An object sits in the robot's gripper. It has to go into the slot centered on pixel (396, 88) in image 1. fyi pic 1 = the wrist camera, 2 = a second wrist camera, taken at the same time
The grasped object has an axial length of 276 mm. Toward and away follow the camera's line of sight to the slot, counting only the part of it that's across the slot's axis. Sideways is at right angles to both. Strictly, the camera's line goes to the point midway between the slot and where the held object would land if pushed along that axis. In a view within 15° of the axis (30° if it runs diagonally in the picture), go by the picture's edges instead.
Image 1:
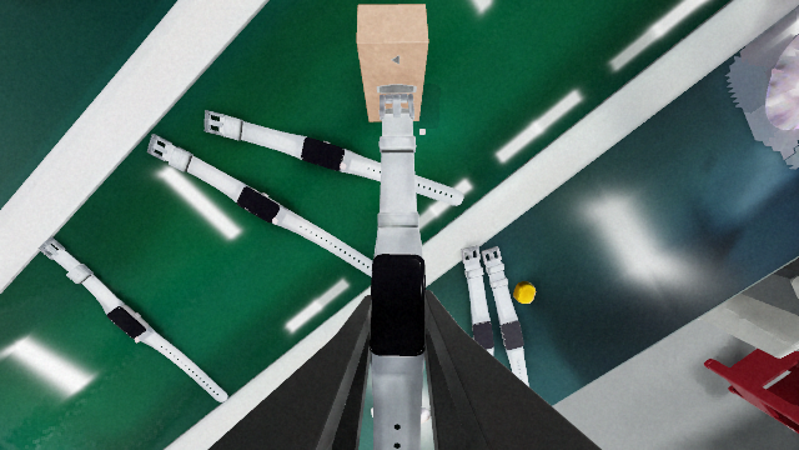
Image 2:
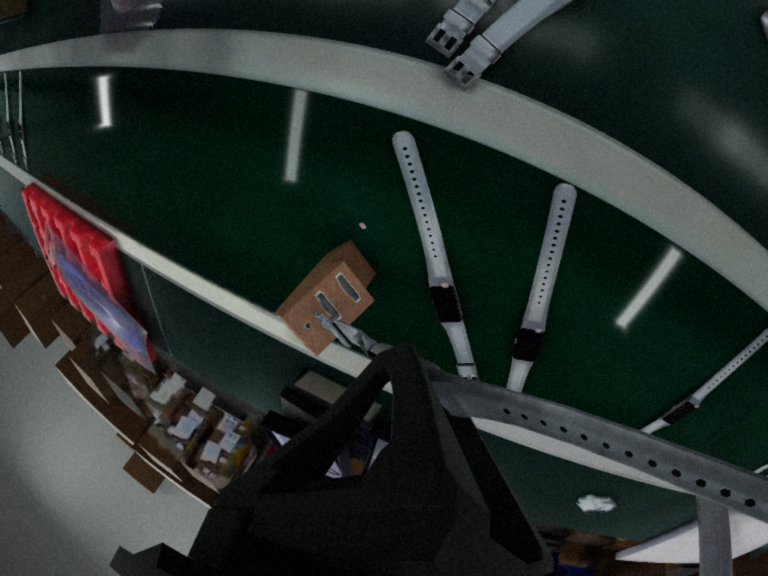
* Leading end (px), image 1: [396, 94]
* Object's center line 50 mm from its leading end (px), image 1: [395, 166]
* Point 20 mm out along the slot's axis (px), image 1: [397, 112]
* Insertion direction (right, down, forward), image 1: [-0.03, -0.95, 0.30]
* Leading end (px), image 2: [322, 323]
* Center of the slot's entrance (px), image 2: [328, 306]
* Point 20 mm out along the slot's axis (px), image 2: [336, 309]
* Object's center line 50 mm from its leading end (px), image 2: [350, 337]
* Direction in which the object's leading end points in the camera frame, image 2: [-0.46, -0.07, 0.88]
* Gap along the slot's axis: 18.9 mm
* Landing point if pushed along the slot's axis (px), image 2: [315, 319]
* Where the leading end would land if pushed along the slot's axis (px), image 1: [395, 70]

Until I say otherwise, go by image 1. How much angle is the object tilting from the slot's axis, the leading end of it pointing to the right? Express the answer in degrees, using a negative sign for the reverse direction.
2

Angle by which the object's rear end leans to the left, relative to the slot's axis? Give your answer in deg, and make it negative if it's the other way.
2

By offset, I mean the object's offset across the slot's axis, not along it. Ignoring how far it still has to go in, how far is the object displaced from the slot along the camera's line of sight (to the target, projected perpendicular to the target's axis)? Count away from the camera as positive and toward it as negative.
-13.7 mm
